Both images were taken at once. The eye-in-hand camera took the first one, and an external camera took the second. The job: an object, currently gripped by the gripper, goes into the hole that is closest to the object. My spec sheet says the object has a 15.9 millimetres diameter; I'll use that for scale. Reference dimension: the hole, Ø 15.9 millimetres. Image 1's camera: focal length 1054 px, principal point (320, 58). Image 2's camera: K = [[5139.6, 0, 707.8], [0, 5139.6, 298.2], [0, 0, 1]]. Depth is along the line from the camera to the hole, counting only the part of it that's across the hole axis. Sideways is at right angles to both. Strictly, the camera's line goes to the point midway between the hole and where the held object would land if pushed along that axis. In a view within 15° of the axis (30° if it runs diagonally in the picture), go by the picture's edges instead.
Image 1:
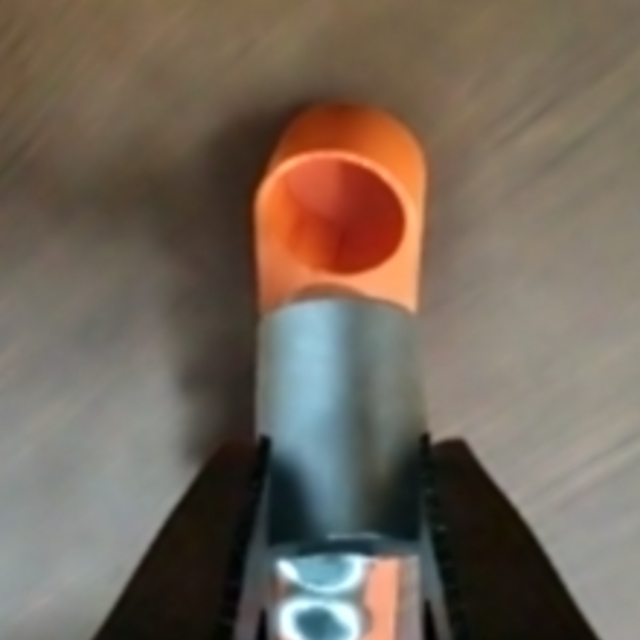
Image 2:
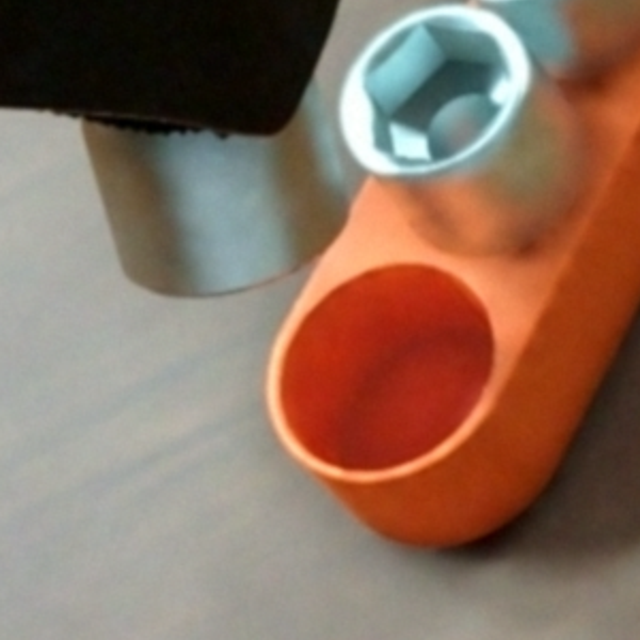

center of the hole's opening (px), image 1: (334, 217)
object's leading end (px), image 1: (339, 321)
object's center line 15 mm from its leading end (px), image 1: (344, 484)
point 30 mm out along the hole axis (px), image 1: (278, 414)
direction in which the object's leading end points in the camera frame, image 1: [-0.02, -0.84, 0.54]
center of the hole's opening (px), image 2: (386, 366)
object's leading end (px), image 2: (237, 241)
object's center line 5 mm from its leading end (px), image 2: (219, 176)
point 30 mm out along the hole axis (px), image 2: (204, 161)
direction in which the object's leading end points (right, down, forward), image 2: [0.20, 0.86, 0.47]
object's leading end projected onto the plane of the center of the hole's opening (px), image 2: (343, 359)
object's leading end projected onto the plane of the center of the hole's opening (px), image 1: (364, 217)
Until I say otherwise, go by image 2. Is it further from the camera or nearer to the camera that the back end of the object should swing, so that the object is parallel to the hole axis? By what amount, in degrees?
23° nearer
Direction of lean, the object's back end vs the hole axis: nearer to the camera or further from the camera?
further
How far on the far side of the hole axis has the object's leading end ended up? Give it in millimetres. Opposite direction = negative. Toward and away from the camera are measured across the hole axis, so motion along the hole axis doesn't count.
2.9
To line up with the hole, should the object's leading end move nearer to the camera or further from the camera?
nearer
